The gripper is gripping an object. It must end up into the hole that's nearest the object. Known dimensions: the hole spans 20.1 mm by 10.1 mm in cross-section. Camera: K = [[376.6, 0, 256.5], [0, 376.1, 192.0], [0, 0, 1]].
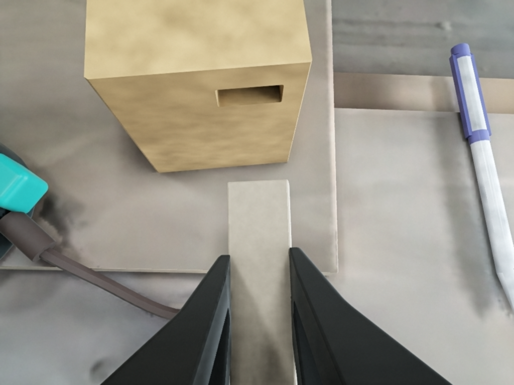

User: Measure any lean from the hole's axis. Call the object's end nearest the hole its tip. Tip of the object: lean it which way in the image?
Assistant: Left

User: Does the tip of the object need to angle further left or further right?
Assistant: Further left

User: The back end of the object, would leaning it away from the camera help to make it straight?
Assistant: No

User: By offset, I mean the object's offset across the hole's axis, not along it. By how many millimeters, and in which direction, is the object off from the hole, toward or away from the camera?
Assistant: 6.8 mm away from the camera

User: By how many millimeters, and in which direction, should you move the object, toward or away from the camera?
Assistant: 6.8 mm toward the camera

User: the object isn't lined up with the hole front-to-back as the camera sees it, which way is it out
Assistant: back, away from the camera
